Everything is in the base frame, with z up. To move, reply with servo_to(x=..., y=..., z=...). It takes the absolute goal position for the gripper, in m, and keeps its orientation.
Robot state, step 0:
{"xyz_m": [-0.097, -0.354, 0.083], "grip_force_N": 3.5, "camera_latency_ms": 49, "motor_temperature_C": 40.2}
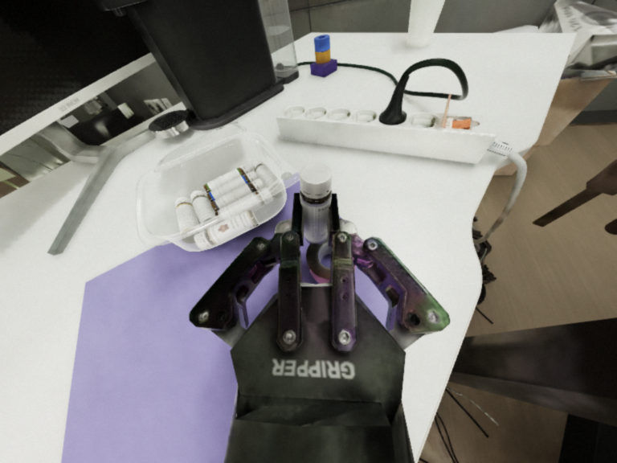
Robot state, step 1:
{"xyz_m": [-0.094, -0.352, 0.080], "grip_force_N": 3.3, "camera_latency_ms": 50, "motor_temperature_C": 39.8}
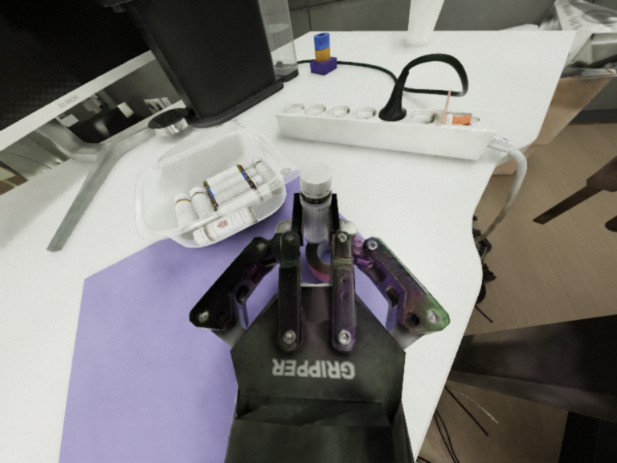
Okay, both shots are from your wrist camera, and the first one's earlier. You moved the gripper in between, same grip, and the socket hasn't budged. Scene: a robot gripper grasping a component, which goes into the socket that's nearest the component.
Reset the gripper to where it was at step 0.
servo_to(x=-0.097, y=-0.354, z=0.083)
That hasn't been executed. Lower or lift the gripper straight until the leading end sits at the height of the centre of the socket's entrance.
servo_to(x=-0.094, y=-0.352, z=0.066)
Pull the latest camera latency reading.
50 ms
